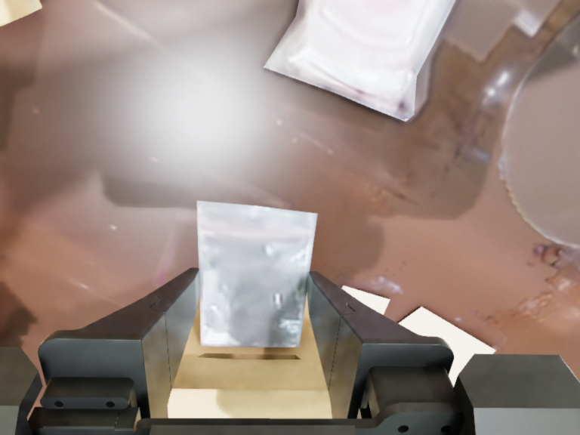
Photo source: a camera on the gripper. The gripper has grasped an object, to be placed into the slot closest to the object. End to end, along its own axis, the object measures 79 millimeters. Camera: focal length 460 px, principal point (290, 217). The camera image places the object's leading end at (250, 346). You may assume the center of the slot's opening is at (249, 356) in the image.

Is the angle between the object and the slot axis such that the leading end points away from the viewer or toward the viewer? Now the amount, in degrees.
Away, 0.1°
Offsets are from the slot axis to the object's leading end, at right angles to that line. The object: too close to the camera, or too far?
Too far
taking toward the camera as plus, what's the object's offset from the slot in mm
-3.1 mm
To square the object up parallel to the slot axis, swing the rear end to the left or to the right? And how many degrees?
Right, 1.1°
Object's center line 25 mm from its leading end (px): (251, 306)
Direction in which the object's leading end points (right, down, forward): [-0.06, 0.87, 0.49]
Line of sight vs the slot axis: 44.0°
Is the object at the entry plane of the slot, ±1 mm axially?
No
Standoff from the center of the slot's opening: 3.6 mm
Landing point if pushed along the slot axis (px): (250, 352)
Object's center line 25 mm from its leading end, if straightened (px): (252, 306)
